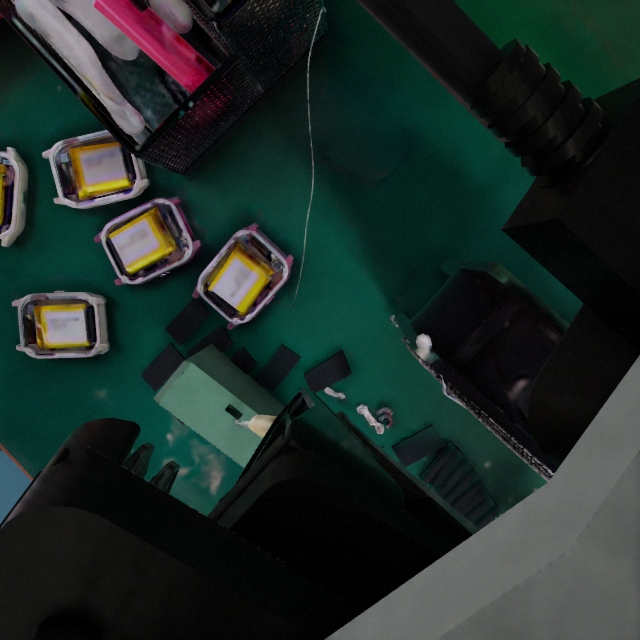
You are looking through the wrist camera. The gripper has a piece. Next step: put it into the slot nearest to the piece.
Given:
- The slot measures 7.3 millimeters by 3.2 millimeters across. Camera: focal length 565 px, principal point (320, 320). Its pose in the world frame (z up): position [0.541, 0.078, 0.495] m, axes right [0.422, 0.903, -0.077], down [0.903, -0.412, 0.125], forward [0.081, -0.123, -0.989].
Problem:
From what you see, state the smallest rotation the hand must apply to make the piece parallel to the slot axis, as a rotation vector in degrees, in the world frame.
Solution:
[3, 2, -1]
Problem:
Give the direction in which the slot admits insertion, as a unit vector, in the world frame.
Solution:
[0.00, -0.44, -0.90]
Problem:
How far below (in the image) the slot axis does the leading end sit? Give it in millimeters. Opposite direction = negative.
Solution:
+4
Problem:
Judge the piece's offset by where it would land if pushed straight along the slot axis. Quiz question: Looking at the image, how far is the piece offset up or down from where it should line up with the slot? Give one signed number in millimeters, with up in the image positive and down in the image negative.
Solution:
-4 mm
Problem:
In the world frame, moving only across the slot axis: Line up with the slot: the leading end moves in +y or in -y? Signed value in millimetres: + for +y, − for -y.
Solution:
+1
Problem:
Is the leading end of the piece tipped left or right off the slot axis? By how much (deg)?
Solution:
left, 2.1°
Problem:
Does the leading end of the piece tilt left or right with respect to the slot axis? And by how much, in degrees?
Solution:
left, 2.1°
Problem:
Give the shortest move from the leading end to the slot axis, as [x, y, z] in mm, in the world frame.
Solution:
[-4.4, 0.7, -0.4]
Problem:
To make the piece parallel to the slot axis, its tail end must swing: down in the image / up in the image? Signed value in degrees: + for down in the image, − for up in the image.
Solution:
+3.4
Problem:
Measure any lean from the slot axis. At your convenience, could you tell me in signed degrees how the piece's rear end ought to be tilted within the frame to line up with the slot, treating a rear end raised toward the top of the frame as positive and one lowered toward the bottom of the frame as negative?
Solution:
-3.4°
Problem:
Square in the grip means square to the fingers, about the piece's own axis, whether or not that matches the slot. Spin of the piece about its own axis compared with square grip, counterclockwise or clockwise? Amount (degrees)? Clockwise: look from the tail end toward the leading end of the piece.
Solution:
clockwise, 1.8°
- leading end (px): (237, 423)
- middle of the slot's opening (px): (233, 412)
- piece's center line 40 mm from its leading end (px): (263, 428)
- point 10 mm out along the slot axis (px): (238, 414)
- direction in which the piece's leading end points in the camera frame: [-0.36, 0.13, 0.92]
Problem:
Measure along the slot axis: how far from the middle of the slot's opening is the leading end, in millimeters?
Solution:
Can't tell exactly from nearly end-on: about 0 to 23 mm. A look from the side would help.
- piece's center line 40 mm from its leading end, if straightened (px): (259, 435)
